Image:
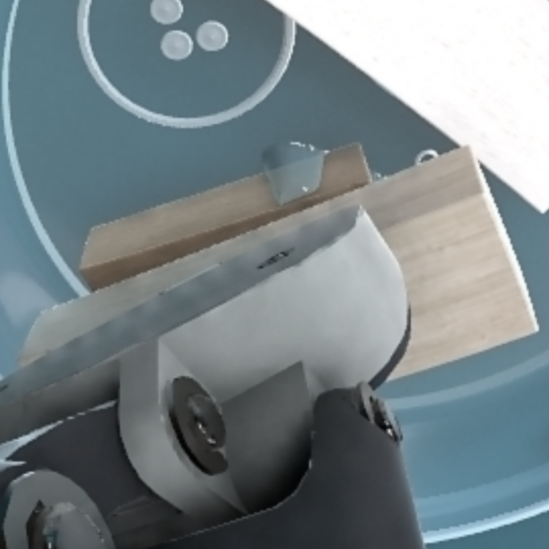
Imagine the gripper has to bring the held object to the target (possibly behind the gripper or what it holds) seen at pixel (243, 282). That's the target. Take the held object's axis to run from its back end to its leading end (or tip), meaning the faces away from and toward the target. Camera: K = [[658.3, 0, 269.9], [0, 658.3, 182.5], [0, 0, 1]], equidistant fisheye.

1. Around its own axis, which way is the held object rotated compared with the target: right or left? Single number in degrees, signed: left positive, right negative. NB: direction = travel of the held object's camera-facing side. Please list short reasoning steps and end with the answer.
Across its leading end, its midline runs from (83, 358) to (499, 213)
Matched to the target, that would run from (63, 334) to (508, 248)
So it's rolled about 10° left
Answer: +10
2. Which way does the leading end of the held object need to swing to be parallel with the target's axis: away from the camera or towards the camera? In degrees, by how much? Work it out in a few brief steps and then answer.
If it were straight, the held object would be seen about 43° from end-on
It's seen about 42° from end-on
Its back end leans 43 - 42 = 1° towards the camera, so its leading end points away from the camera
Answer: Towards, 1°
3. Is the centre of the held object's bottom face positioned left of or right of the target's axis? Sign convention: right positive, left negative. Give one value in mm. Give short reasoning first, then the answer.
Leading end at (264, 300), target at (243, 282)
Gap along the axis ≈ 8.4 mm
Pushed straight on, it lands at (262, 270)
Its miss has a component of 19.2 px right
Scale that way ≈ 5.1 px/mm
Offset = 19.2 / 5.1 = 3.8 mm
Answer: +3.8
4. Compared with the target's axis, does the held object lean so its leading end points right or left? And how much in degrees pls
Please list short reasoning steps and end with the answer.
Leading end at (264, 300)
10 mm back along its center line: (257, 338)
If it were straight, that would be at (265, 338)
The difference has a component of 8.5 px left
At about 5.78 px/mm, that's 8.5 / 5.78 = 1.5 mm
Its back end leans asin(1.5 / 10) = 9° that way, so its leading end points right
Answer: Right, 9°
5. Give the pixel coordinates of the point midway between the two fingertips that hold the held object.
(243, 334)
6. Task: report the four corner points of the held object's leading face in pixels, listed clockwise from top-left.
(40, 311), (469, 142), (523, 276), (123, 401)
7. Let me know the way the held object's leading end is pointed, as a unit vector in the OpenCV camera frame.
[0.11, -0.52, 0.85]
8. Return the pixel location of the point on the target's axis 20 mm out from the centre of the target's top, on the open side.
(244, 357)
